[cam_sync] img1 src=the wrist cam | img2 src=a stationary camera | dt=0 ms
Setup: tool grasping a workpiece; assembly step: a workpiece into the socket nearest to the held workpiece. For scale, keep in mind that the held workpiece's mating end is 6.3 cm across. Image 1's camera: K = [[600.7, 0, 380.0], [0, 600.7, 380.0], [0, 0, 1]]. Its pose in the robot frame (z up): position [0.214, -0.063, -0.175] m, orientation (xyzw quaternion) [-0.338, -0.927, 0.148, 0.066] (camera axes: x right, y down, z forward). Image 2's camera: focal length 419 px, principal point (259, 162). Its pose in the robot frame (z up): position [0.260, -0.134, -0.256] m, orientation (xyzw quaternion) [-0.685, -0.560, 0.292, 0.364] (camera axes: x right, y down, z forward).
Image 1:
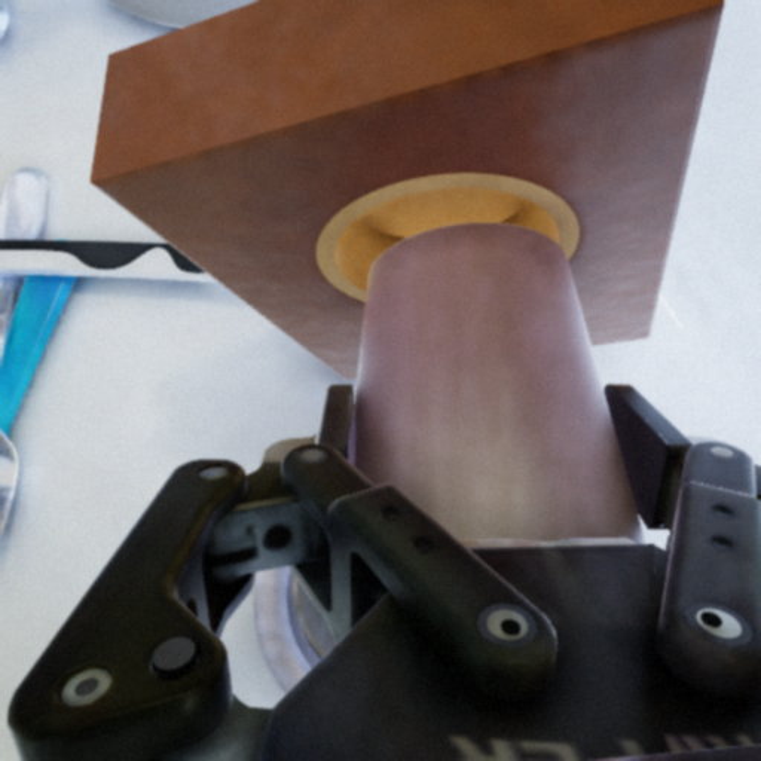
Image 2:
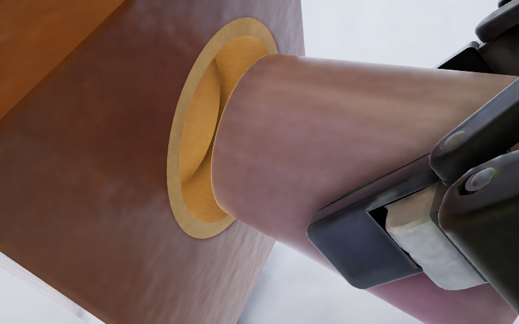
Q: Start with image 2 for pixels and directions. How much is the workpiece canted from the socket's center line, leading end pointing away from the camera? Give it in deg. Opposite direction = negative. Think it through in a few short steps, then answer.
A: If it were straight, the workpiece would be seen about 66° from end-on
It's seen about 68° from end-on
Its rear end leans 68 - 66 = 2° farther from the camera, so its leading end points closer to the camera
Answer: -2
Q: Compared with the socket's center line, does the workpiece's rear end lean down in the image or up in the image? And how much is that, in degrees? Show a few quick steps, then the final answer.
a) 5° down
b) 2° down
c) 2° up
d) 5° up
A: Leading end at (251, 134)
30 mm back along its center line: (333, 160)
If it were straight, that would be at (333, 156)
The difference has a component of 3.8 px down in the image
At about 3.09 px/mm, that's 3.8 / 3.09 = 1.2 mm
Its rear end leans asin(1.2 / 30) = 2° that way, so its leading end points up in the image
Answer: b
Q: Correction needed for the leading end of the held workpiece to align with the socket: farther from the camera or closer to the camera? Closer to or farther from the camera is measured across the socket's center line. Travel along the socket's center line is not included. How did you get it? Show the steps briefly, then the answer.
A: Image 2: leading end at (251, 134), socket at (235, 133)
Image 1: leading end at (465, 269), socket at (445, 256)
Let g be the gap along the axis, d the offset away from image 2's camera, and s the offset downward in image 2
s ≈ -0.9 mm
In image 2 it looks 5.4 mm out along the axis: 0.9 g + 0.44 d = 5.4
In image 1 it looks 5.5 mm across the axis (right is positive): 0.73 d - 0.68 s = 5.5
Solving: g = 2.7 mm, d = 6.7 mm
Answer: Closer
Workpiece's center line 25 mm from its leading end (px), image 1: (470, 351)
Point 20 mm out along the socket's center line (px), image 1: (449, 319)
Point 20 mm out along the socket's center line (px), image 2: (290, 147)
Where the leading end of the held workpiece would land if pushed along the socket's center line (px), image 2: (244, 132)
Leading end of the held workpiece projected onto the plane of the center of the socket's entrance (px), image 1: (464, 261)
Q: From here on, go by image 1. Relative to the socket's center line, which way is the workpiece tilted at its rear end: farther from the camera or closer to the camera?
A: Farther
